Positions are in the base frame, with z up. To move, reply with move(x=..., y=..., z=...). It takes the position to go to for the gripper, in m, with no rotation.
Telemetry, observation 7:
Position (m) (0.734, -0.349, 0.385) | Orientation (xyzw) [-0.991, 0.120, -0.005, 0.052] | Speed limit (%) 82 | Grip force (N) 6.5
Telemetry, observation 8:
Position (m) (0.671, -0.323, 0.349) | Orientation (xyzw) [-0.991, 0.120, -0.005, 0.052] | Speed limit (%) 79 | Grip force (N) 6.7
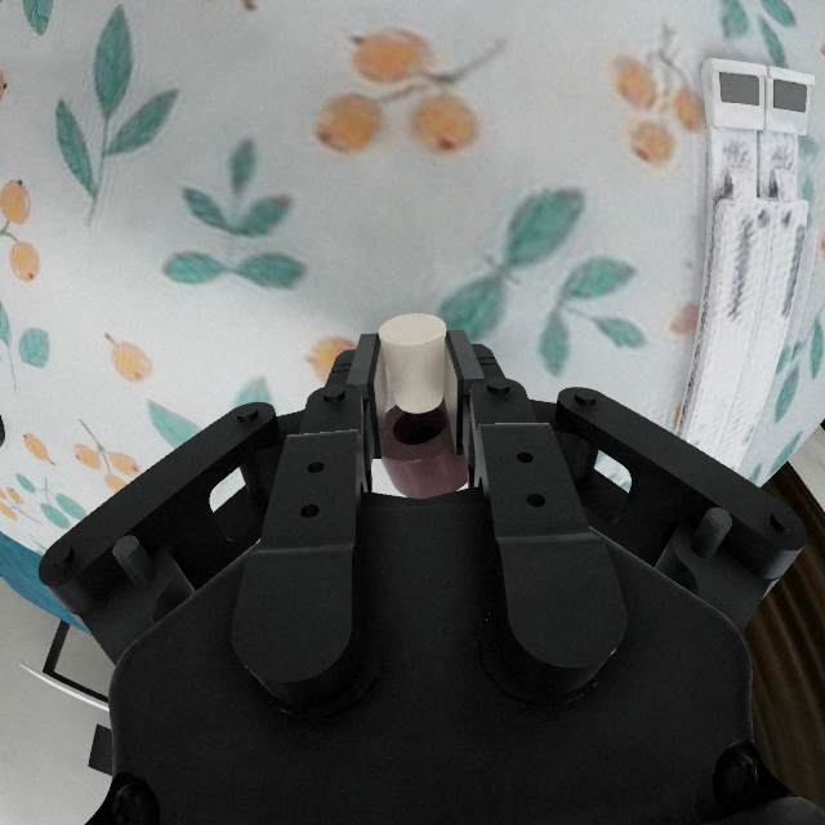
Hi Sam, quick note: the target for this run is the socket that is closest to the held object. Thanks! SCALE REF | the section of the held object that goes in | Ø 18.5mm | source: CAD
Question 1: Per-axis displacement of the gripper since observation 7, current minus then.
(-0.063, 0.026, -0.036)
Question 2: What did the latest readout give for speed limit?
79%
